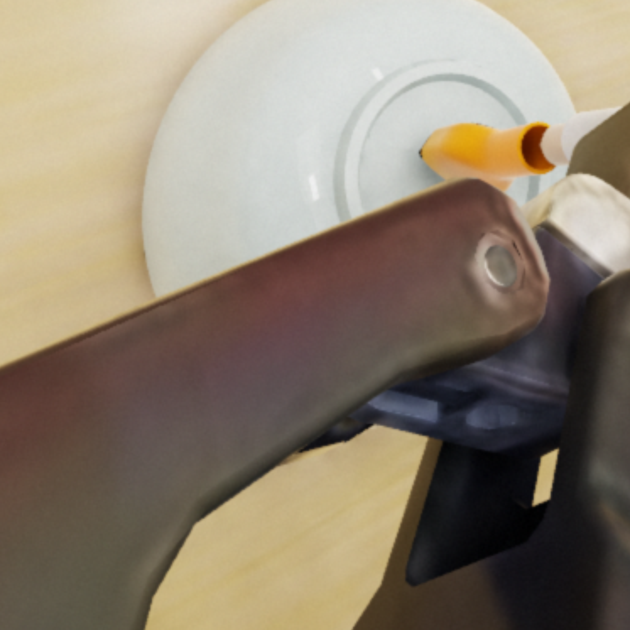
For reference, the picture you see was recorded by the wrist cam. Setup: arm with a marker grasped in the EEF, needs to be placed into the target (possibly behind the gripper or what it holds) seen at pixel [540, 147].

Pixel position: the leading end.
(543, 145)

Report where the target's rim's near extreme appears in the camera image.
(521, 151)

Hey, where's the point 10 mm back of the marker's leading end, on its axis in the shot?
(565, 144)

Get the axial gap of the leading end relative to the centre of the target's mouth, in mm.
1.4

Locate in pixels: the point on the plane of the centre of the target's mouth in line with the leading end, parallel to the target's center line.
(539, 146)

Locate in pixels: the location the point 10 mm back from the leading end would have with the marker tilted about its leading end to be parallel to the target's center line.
(567, 141)

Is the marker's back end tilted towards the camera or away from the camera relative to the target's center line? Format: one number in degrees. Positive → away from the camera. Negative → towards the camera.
-3

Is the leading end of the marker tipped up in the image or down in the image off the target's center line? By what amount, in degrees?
3° up

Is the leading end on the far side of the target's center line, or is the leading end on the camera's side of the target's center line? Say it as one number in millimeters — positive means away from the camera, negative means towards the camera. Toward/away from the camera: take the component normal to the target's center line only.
-0.1
